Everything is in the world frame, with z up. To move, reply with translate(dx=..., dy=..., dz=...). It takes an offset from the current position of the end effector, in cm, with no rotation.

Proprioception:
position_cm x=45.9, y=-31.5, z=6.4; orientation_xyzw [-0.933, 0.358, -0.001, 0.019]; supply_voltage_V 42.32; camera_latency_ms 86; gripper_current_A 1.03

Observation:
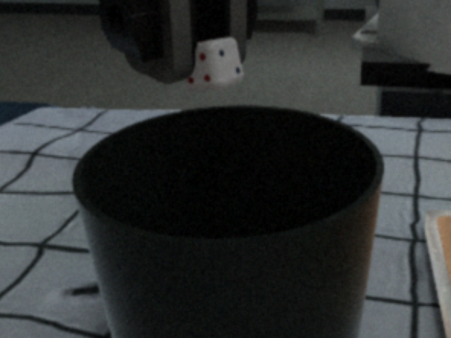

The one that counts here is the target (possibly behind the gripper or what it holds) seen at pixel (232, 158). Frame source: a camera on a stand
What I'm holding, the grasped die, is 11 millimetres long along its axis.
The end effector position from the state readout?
x=45.9, y=-31.5, z=6.4
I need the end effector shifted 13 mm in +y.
translate(dx=0.0, dy=1.3, dz=0.0)
